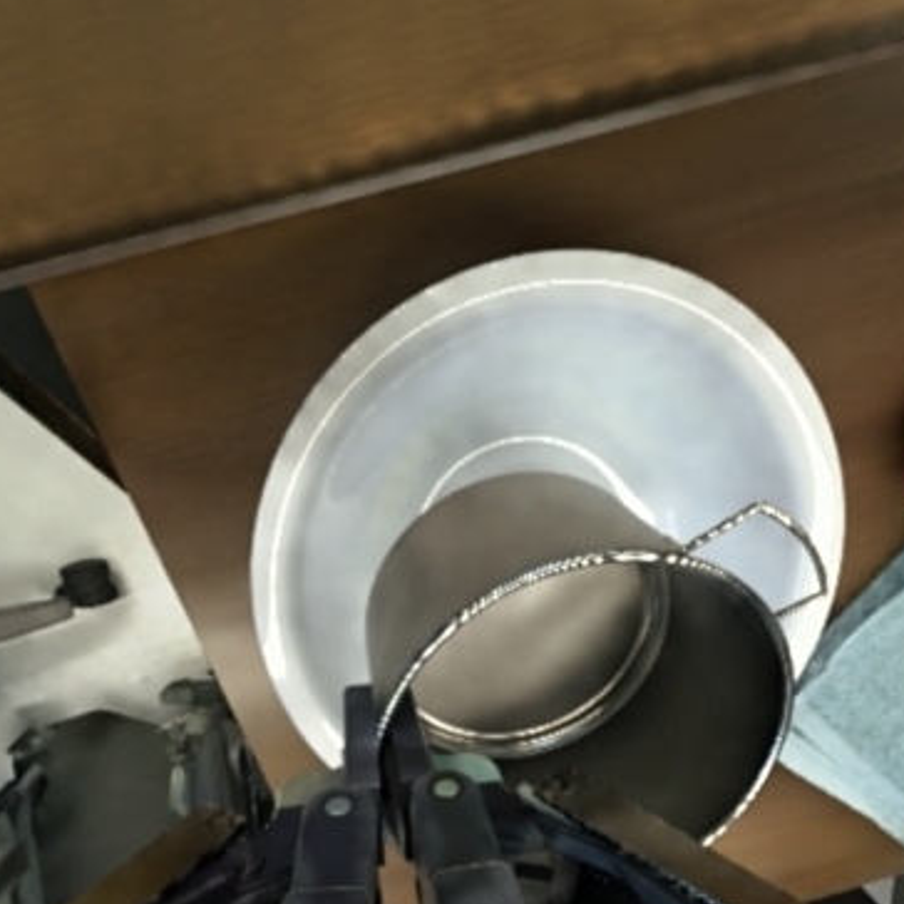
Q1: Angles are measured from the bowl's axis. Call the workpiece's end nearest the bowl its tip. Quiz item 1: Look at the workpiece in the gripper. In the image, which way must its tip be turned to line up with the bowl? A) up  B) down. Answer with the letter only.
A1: B

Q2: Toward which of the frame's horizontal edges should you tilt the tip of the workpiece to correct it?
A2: Toward the bottom edge

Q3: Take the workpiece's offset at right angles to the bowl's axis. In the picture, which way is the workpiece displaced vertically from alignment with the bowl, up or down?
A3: Up

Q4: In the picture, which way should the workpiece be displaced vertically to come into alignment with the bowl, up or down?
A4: Down

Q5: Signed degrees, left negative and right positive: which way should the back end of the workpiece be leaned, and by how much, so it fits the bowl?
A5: -3°

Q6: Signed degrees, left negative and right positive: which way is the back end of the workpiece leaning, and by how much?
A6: +3°

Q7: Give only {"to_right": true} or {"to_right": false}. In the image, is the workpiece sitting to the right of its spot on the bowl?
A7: {"to_right": false}
